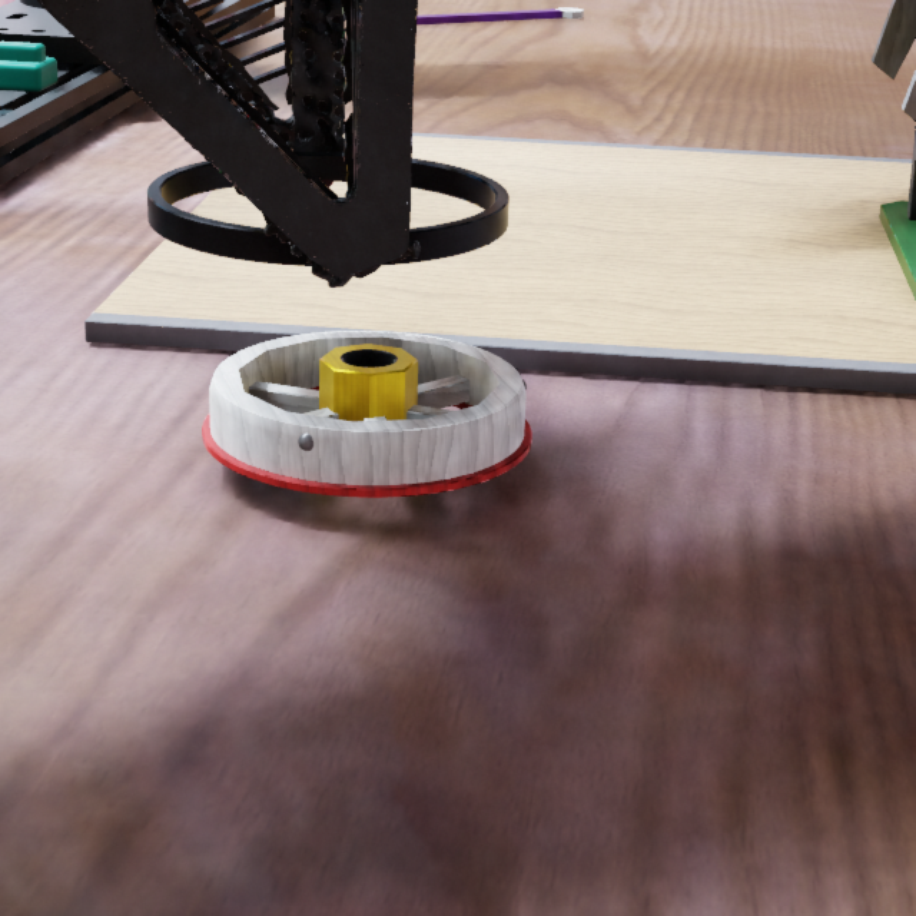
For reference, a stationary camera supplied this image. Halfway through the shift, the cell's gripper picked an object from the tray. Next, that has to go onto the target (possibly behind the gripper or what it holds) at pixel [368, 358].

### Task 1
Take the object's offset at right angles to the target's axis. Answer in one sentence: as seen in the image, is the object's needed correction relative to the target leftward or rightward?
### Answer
Its needed correction is rightward.
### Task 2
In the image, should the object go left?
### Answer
No
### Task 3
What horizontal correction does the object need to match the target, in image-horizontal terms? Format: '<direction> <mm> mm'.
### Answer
right 8 mm
